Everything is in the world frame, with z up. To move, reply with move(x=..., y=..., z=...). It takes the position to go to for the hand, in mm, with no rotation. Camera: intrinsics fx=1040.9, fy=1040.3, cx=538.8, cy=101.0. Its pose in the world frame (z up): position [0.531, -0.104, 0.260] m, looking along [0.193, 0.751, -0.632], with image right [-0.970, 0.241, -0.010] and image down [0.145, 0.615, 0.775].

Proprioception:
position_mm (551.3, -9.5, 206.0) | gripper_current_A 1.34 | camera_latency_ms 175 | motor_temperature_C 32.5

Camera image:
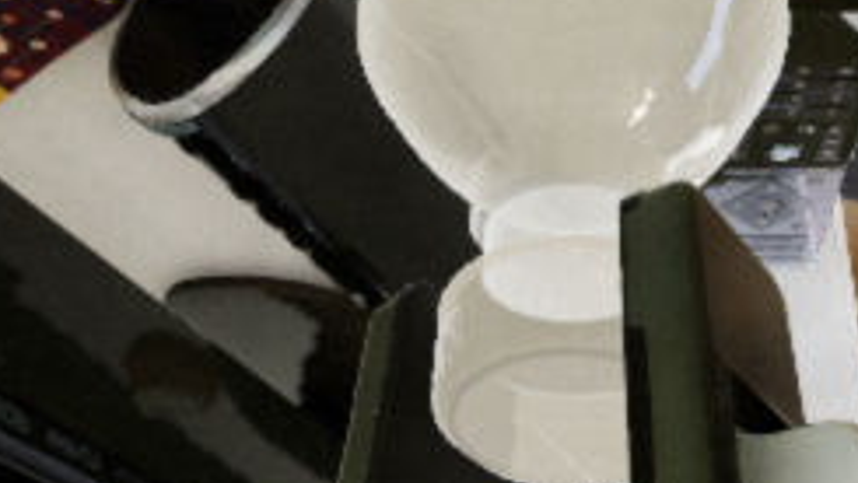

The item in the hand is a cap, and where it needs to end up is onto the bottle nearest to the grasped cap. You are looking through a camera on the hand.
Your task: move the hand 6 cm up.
move(x=551.3, y=-9.5, z=266.0)
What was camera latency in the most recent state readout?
175 ms
